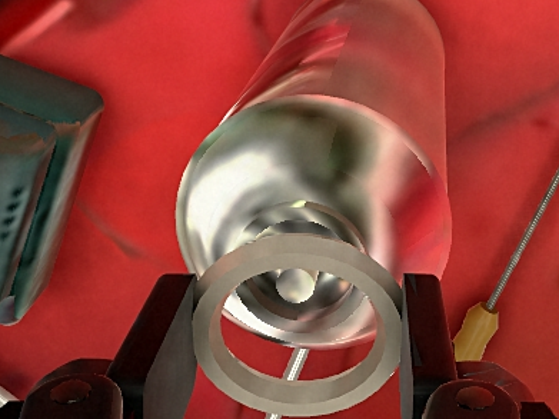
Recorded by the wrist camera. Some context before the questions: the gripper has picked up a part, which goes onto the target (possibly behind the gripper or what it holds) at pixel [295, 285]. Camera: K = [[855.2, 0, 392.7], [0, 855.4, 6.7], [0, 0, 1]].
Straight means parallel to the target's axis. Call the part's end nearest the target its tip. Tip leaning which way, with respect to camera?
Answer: Toward the camera.
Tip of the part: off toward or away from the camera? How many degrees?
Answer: Toward, 9°
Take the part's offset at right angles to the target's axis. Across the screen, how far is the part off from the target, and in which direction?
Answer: 2.6 mm to the right
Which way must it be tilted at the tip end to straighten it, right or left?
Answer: right
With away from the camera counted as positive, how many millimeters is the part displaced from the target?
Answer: -5.5 mm
